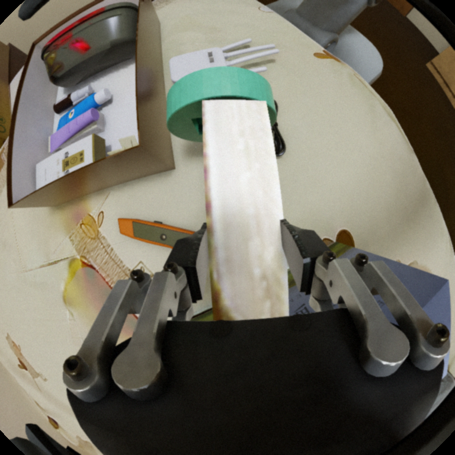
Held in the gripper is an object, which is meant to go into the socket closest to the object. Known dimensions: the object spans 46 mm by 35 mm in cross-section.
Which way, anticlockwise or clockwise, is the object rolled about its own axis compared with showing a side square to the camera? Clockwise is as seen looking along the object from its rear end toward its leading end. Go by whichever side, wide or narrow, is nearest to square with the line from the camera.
clockwise
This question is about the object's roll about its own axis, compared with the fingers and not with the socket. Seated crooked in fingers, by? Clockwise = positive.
+7°
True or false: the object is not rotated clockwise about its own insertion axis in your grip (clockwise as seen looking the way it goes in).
False
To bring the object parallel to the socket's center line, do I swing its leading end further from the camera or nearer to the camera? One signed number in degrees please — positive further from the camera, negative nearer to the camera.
-9
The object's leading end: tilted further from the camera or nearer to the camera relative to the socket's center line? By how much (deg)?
further, 9°
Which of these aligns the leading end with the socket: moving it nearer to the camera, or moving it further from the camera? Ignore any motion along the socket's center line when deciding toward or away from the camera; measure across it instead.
further
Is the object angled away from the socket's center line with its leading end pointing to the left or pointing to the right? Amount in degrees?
right, 1°
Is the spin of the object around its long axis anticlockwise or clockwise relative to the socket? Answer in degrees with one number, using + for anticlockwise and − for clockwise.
-7
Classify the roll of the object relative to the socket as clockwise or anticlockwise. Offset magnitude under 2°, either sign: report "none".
clockwise
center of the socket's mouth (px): [222, 124]
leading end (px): [232, 113]
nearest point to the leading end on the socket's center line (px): [222, 130]
